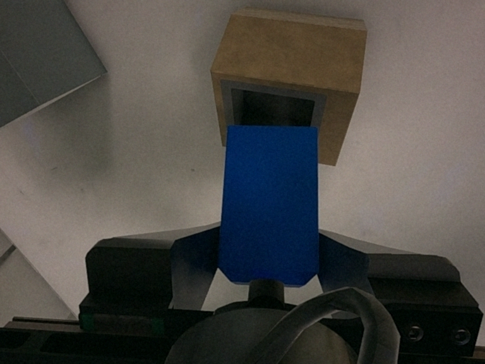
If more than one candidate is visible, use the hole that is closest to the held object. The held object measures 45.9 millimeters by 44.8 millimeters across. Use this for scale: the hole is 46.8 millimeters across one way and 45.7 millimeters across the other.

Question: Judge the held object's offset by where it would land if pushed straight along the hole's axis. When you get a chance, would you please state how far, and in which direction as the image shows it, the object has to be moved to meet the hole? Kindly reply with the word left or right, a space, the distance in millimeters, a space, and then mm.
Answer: left 3.4 mm
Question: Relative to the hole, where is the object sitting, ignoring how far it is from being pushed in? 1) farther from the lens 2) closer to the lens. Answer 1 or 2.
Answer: 2
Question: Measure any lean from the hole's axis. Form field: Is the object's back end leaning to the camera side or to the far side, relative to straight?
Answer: The back end leans 10° to the far side.
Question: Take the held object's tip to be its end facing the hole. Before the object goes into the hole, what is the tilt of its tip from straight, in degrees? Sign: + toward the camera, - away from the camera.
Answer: +10°
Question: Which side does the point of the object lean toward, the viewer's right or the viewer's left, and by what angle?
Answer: The viewer's left, 11°
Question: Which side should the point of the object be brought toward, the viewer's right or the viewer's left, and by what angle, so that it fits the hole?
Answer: The viewer's right, 11°
